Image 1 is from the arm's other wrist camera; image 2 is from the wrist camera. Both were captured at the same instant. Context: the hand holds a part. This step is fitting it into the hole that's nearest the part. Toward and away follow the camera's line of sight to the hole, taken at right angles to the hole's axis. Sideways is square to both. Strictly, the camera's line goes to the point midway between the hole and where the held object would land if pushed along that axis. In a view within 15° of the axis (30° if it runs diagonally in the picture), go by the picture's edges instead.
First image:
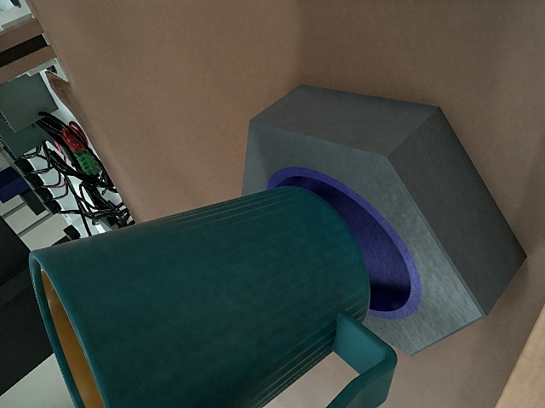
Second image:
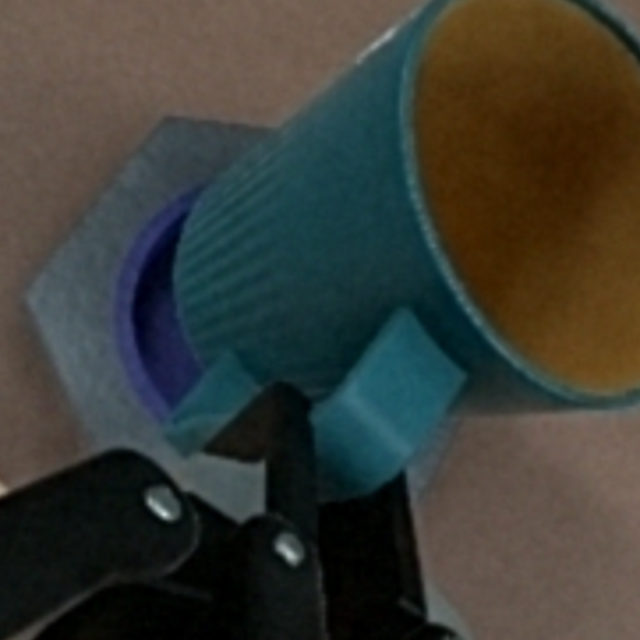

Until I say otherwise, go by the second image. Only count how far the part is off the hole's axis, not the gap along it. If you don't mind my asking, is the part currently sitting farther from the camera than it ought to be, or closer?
farther
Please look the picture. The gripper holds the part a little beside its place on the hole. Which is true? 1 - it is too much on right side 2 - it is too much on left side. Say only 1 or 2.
1
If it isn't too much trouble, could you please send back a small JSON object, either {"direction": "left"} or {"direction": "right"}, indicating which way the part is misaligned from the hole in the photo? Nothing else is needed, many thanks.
{"direction": "right"}
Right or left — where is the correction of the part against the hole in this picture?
Left
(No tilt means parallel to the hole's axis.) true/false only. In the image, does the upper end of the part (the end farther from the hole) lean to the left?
false
